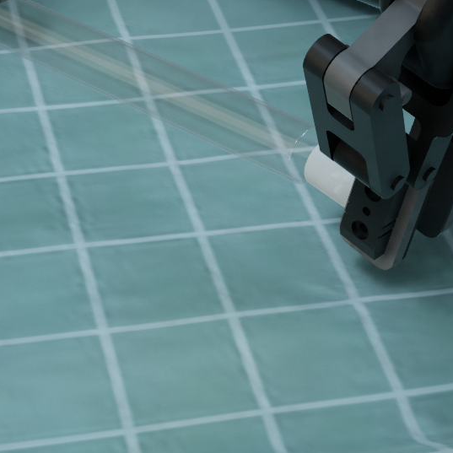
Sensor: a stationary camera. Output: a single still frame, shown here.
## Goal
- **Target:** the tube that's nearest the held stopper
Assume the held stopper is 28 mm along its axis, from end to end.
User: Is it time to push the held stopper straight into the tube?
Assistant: No. Tilt the held stopper's tail end 6° toward the top of the picture and 5° toward the viewer, pivoting on its leading end. Shift the held stopper 2.9 mm toward the viewer. Then guide it straight in.
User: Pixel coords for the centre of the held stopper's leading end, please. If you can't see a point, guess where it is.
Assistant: [319, 160]
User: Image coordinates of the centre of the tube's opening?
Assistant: [309, 155]
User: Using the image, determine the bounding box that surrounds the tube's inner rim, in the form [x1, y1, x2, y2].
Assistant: [291, 129, 327, 181]
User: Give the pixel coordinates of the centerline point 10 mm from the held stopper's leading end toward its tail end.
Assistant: [343, 174]
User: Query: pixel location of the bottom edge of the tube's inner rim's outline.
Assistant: [297, 181]
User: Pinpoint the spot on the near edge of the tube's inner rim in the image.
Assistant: [295, 148]
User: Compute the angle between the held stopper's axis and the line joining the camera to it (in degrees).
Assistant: 62
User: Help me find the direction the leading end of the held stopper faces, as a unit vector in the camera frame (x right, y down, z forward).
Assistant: [-0.73, -0.46, 0.50]
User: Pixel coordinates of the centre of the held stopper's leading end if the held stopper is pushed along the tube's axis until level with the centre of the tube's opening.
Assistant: [314, 157]
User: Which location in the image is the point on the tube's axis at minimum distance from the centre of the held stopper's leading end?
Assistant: [314, 157]
